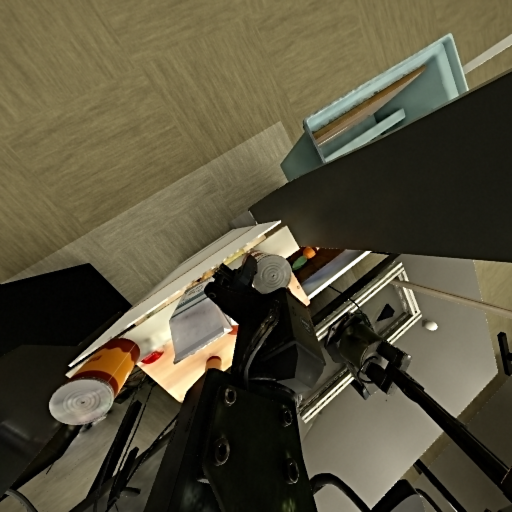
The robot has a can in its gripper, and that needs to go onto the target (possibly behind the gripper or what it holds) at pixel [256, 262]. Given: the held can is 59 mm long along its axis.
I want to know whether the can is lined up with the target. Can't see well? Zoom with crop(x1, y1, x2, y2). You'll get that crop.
crop(160, 180, 340, 360)
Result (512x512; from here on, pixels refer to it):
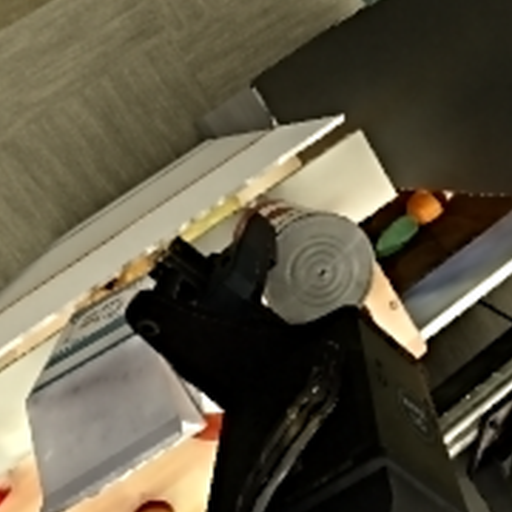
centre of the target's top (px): (275, 235)
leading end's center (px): (275, 242)
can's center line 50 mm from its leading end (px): (310, 267)
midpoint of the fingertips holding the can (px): (290, 276)

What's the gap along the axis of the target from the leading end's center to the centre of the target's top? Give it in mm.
Can't tell exactly at this size: roughly 0 to 14 mm. A closer look would help.
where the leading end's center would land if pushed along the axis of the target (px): (274, 242)
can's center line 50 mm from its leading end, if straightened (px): (309, 269)

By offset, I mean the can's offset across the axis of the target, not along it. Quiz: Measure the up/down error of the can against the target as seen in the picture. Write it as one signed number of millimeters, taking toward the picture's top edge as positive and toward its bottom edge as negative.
-3 mm

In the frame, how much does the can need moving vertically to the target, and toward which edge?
3 mm, toward the top edge

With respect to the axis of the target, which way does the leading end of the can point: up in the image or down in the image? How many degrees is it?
down, 1°

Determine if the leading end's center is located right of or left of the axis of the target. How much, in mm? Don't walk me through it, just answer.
0 mm
